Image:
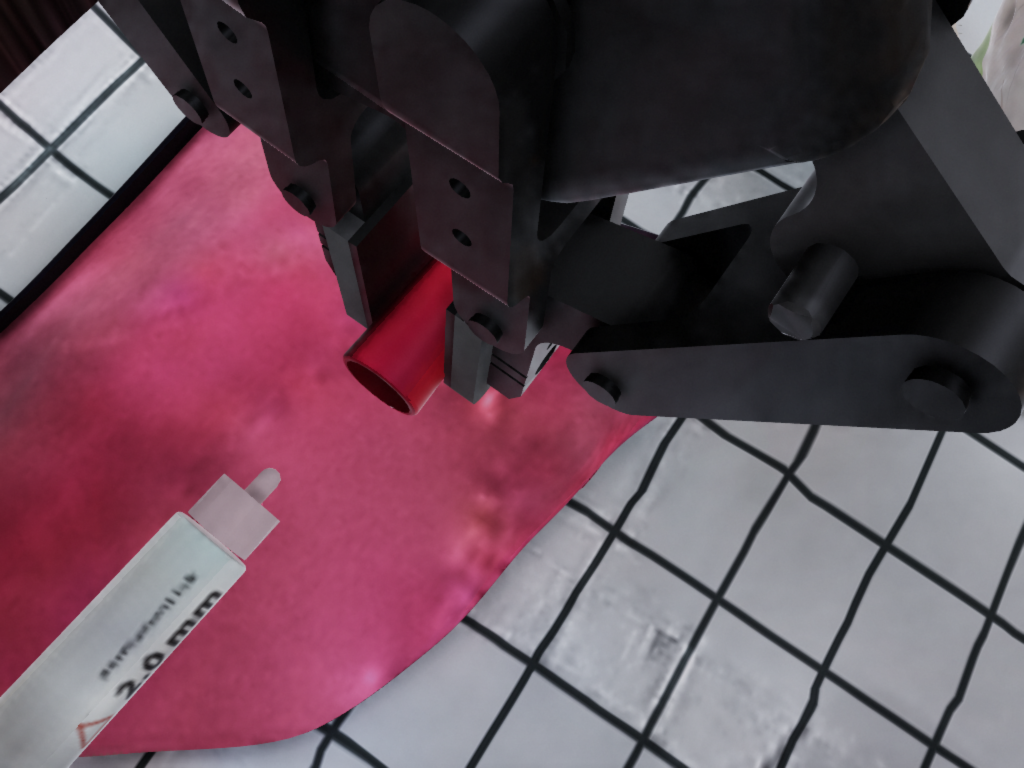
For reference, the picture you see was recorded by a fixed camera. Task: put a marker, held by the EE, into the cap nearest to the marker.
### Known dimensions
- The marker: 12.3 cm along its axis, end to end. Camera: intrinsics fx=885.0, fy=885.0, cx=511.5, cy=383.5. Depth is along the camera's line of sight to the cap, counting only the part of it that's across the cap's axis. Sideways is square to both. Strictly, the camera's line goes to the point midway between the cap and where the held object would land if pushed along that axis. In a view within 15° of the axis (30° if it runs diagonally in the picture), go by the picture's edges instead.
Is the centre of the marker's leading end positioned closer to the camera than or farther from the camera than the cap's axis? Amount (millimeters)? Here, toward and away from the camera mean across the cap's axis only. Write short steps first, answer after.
Leading end at (277, 470), cap at (378, 387)
Gap along the axis ≈ 21.4 mm
Pushed straight in, it lands at (355, 377)
Its miss has a component of 6.5 px farther from the camera
Scale that way ≈ 1.19 px/mm
Offset = 6.5 / 1.19 = 5.5 mm
So: farther, 5.5 mm

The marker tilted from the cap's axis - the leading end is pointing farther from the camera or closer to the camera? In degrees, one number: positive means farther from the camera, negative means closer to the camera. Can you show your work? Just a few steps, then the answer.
If it were straight, the marker would be seen about 86° from end-on
It's seen about 87° from end-on
Its rear end leans 87 - 86 = 1° farther from the camera, so its leading end points closer to the camera
So: -1

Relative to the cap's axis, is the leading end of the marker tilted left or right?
right
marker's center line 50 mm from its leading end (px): (54, 711)
